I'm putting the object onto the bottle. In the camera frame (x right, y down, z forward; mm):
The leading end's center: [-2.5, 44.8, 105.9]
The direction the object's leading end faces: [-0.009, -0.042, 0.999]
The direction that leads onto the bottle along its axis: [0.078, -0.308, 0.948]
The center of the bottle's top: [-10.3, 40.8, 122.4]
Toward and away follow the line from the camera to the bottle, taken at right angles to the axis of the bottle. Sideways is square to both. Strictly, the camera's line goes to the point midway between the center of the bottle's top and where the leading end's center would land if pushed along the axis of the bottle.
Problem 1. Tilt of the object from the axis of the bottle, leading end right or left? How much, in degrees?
Left, 2.0°

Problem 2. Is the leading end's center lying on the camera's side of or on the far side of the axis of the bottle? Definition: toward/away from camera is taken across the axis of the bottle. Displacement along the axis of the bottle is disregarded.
Camera's side

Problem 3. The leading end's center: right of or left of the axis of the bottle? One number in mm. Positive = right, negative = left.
8.8

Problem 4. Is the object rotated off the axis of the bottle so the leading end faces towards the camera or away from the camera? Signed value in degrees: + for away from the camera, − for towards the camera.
16.2
